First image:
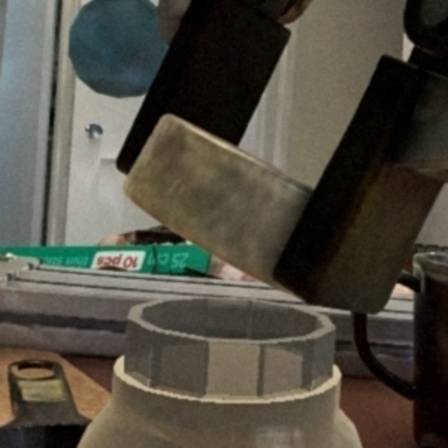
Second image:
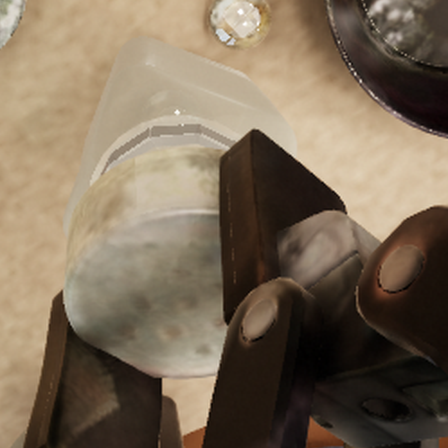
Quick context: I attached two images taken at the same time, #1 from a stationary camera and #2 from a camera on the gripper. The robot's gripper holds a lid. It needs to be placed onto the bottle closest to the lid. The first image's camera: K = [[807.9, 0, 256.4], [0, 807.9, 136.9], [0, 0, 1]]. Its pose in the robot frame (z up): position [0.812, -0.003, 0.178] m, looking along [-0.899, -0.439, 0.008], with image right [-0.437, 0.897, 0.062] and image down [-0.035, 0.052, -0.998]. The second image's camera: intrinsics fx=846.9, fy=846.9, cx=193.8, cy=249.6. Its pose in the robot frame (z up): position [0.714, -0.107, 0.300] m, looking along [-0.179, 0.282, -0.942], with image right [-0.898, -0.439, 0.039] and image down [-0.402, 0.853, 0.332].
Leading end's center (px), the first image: (226, 248)
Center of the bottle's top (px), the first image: (230, 316)
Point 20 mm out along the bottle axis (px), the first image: (238, 198)
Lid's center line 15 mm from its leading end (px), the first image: (269, 171)
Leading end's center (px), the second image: (184, 236)
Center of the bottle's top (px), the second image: (182, 225)
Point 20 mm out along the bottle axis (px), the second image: (185, 261)
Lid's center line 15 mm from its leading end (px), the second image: (189, 301)
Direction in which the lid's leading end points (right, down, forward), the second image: [-0.06, -0.71, 0.70]
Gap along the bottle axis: 11.5 mm
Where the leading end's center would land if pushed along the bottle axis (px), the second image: (183, 217)
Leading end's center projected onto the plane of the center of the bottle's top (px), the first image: (221, 315)

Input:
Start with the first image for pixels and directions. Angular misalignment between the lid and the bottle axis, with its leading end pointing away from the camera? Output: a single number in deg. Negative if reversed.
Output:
-1

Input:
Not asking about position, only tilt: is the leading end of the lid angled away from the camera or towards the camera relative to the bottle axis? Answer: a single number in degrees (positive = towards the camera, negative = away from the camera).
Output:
1

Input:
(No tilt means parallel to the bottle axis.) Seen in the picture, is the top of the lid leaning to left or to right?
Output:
right

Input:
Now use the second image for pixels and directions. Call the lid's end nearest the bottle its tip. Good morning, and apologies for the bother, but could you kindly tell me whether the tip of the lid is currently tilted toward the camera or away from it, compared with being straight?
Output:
Toward

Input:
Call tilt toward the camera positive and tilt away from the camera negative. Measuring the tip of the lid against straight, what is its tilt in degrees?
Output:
+26°

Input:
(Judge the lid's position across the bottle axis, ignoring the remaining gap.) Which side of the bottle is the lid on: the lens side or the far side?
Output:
the lens side

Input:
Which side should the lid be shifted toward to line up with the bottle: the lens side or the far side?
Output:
the far side
